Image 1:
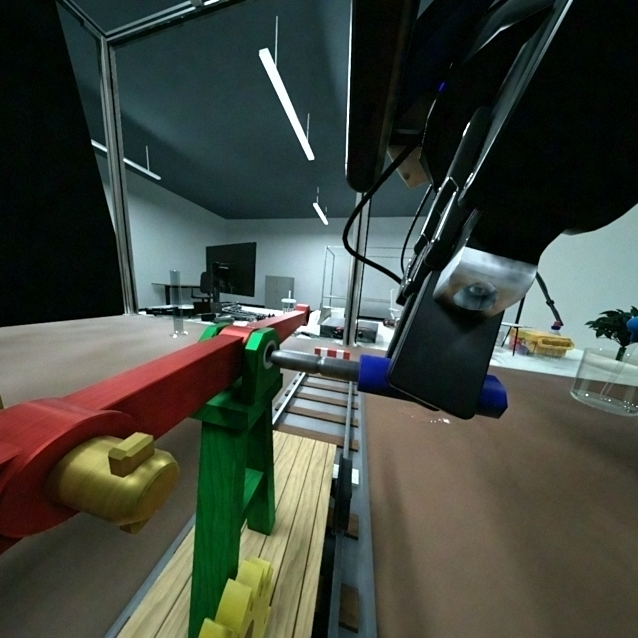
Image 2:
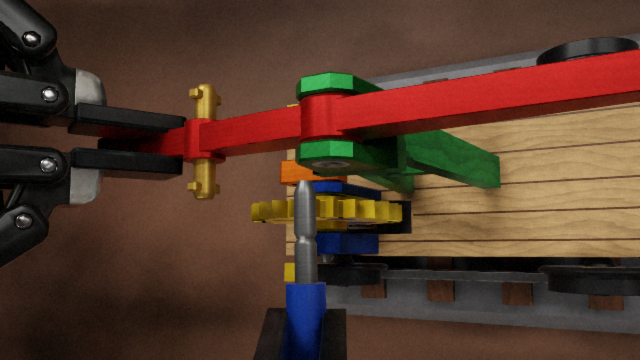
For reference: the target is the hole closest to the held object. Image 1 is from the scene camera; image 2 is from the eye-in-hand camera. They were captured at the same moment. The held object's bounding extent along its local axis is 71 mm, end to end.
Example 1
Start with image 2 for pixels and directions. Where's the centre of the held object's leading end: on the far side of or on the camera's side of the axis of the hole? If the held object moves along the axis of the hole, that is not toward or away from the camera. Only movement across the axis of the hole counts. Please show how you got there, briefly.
Image 2: leading end at (304, 181), hole at (330, 164)
Image 1: leading end at (273, 356), hole at (269, 354)
Let g be the gap along the axis, d the offset away from image 2's camera, and s the offset to the right in image 2
s ≈ -8.2 mm
In image 2 it looks 5.3 mm out along the axis: 0.99 g + 0.16 d = 5.3
In image 1 it looks 0.8 mm across the axis (down is positive): 0.99 d + 0.11 s = 0.8
Solving: g = 5.1 mm, d = 1.7 mm
=> far side

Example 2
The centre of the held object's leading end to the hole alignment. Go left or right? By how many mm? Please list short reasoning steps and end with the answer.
Leading end at (304, 181), hole at (330, 164)
Gap along the axis ≈ 5.1 mm
Pushed straight in, it lands at (304, 164)
Its miss has a component of 26.3 px left
Scale that way ≈ 3.2 px/mm
Offset = 26.3 / 3.2 = 8.2 mm
=> right, 8.2 mm

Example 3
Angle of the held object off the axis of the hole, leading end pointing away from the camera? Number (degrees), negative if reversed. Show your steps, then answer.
If it were straight, the held object would be seen about 82° from end-on
It's seen about 83° from end-on
Its back end leans 83 - 82 = 1° away from the camera, so its leading end points towards the camera
=> -1

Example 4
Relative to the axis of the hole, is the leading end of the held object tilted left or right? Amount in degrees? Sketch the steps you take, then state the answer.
Leading end at (304, 181)
50 mm back along its center line: (307, 345)
If it were straight, that would be at (304, 346)
The difference has a component of 2.9 px right
At about 3.32 px/mm, that's 2.9 / 3.32 = 0.9 mm
Its back end leans asin(0.9 / 50) = 1° that way, so its leading end points left
=> left, 1°
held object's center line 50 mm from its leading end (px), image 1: (416, 382)
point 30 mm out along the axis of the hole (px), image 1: (341, 365)
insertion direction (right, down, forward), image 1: [-0.98, -0.11, 0.18]
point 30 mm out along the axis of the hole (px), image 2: (331, 261)
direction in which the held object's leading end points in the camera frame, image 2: [-0.02, -0.99, 0.12]
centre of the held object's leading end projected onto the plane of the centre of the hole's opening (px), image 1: (260, 354)

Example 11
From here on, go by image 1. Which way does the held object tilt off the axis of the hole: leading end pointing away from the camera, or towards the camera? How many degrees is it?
towards, 1°
